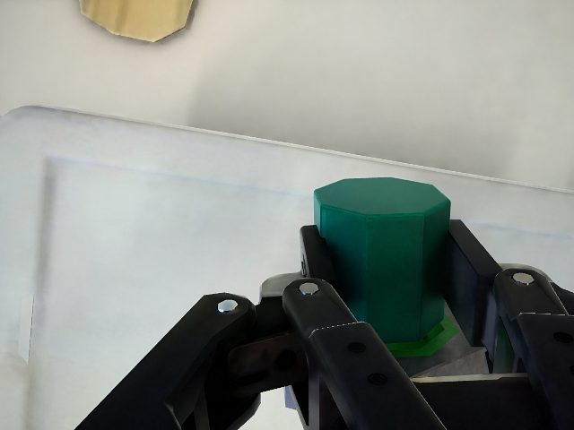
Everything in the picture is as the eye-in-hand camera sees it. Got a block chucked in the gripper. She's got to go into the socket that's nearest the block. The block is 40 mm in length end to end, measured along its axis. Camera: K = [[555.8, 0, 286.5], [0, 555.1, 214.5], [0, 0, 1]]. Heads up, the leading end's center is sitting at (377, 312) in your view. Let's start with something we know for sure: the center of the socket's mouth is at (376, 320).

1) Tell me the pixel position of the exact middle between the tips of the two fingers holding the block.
(377, 248)
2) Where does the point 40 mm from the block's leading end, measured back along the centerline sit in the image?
(380, 193)
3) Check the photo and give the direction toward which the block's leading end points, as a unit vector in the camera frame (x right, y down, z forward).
[0.03, 0.94, 0.34]
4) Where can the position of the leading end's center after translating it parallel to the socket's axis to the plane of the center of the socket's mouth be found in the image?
(376, 322)
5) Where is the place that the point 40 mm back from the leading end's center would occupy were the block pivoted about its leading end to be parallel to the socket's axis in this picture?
(381, 190)
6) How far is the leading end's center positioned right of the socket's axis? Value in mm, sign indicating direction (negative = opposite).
0
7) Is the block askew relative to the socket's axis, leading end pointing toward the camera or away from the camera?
away
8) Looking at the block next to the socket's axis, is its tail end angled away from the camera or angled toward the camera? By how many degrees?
toward, 5 degrees
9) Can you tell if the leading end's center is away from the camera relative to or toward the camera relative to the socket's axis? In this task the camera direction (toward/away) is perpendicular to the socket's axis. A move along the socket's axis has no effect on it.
toward
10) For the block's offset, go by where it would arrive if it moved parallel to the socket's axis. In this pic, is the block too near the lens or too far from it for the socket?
Too near
